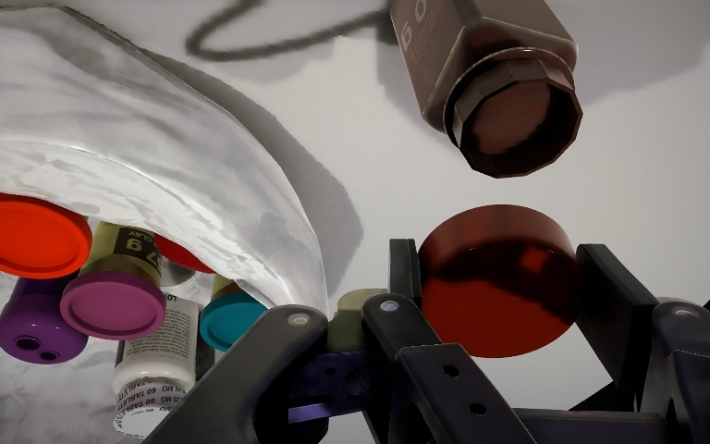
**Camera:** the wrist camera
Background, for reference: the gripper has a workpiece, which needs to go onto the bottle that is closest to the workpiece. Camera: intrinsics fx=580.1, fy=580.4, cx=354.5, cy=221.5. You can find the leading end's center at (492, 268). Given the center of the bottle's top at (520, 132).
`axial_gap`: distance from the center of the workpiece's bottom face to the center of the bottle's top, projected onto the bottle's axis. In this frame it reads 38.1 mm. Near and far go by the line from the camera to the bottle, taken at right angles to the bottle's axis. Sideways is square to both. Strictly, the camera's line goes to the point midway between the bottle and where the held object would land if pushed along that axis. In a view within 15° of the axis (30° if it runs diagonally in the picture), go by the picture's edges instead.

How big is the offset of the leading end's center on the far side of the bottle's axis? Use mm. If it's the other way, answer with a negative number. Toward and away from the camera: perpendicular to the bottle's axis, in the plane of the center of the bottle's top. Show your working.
Leading end at (492, 268), bottle at (520, 132)
Gap along the axis ≈ 38.1 mm
Pushed straight on, it lands at (461, 178)
Its miss has a component of 20.0 px farther from the camera
Scale that way ≈ 2.3 px/mm
Offset = 20.0 / 2.3 = 8.7 mm
So: 8.7
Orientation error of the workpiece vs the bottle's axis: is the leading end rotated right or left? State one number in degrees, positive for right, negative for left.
3
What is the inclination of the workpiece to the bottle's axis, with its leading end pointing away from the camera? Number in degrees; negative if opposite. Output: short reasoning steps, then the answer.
If it were straight, the workpiece would be seen about 54° from end-on
It's seen about 41° from end-on
Its tail end leans 54 - 41 = 13° closer to the camera, so its leading end points farther from the camera
So: 13
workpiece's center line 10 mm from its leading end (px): (498, 292)
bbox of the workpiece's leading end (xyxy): [414, 203, 573, 324]
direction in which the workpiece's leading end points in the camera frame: [0.05, -0.57, 0.82]
